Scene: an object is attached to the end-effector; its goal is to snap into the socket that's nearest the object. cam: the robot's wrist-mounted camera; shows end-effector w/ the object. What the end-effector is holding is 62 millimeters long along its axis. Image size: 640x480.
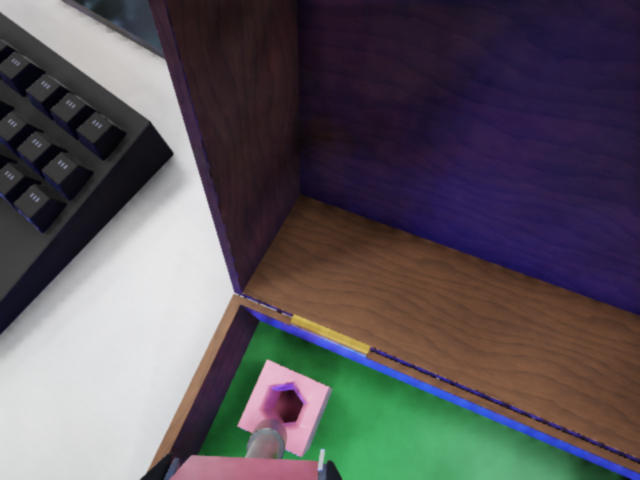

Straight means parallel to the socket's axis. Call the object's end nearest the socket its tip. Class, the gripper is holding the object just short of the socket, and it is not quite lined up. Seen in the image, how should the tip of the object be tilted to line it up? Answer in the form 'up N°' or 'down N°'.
down 9.2°
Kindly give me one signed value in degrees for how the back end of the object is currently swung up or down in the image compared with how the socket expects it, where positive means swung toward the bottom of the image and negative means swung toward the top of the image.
+9.2°
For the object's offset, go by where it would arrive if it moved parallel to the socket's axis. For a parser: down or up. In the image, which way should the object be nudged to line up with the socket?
up
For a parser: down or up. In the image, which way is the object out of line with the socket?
down
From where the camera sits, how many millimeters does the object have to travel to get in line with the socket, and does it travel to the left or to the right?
1.7 mm, to the right
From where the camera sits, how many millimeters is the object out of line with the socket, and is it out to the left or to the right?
1.7 mm, to the left
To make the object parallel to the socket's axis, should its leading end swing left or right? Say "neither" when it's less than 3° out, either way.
right
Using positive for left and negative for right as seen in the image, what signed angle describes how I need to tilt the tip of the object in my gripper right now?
-5.5°
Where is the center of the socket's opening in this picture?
(283, 406)
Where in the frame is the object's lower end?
(269, 436)
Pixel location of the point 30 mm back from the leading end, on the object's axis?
(259, 465)
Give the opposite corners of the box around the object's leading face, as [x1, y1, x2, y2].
[252, 418, 287, 455]
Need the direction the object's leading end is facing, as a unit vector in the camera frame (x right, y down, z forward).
[-0.02, 0.18, 0.98]
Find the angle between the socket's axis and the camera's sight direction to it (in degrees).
8.9°
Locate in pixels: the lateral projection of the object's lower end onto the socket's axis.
(275, 407)
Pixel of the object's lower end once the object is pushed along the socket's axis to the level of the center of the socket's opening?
(278, 433)
